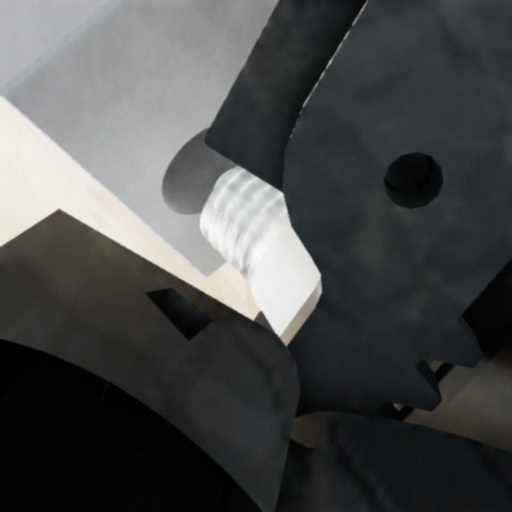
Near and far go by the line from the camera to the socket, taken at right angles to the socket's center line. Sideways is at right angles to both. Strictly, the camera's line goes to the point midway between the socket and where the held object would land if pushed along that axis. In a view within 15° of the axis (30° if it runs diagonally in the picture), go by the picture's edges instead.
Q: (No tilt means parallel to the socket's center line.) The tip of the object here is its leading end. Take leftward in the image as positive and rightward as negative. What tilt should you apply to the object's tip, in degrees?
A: -6.2°

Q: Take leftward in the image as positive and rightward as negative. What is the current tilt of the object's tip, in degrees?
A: 6.2°

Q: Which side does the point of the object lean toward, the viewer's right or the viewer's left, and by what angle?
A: The viewer's left, 6.2°

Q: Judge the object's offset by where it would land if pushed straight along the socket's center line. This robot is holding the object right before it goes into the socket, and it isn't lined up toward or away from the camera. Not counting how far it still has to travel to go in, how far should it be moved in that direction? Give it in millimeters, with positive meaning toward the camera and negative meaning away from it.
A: +4.7 mm

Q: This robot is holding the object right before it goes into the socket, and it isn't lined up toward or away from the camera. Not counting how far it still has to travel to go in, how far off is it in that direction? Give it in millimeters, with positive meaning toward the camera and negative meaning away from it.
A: -4.7 mm
